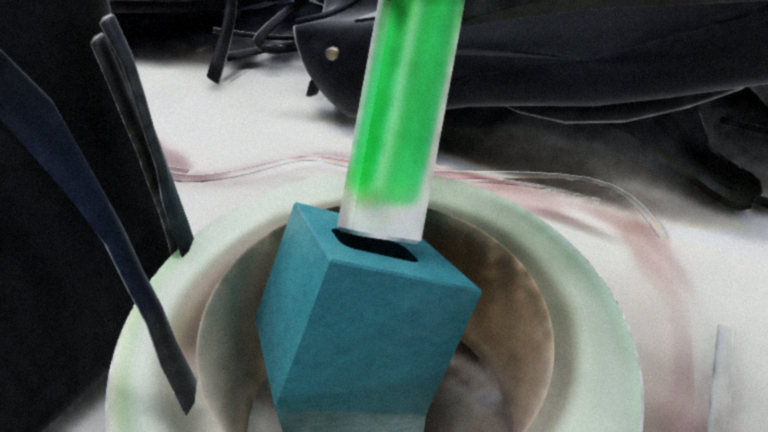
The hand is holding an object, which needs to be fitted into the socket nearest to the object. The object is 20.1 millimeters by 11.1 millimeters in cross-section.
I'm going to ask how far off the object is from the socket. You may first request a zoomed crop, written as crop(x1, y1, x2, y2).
crop(230, 0, 650, 420)
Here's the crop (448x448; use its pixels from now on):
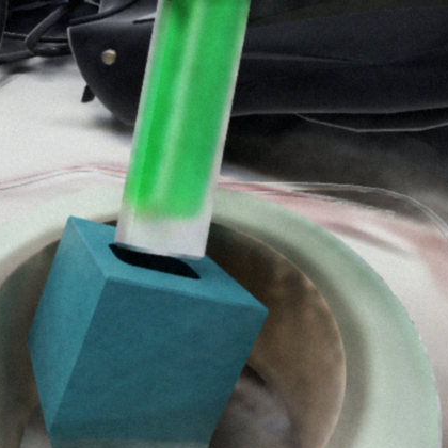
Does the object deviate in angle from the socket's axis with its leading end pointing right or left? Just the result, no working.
Right
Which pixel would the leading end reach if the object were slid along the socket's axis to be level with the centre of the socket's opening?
(156, 261)
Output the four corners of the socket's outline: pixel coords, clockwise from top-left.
(104, 241), (184, 260), (205, 281), (120, 262)
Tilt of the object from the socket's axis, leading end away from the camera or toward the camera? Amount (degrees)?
Toward, 12°
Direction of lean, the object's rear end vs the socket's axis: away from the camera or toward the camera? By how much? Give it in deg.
Away, 12°
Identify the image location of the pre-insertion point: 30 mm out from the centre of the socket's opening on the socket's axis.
(205, 132)
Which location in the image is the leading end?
(159, 253)
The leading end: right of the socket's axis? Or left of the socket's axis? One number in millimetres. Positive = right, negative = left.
0.2
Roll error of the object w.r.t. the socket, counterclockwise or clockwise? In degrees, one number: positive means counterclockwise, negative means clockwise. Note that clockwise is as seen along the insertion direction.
11
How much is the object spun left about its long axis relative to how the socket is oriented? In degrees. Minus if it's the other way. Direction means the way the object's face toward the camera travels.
-11
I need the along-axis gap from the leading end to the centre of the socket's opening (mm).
1.9 mm
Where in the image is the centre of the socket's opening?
(155, 261)
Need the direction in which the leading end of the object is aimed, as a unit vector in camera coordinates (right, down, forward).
[-0.18, 0.98, 0.00]
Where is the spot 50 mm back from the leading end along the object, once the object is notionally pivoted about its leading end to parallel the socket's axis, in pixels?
(247, 29)
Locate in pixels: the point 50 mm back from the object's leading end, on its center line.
(199, 32)
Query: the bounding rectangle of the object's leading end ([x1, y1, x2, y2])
[113, 245, 203, 261]
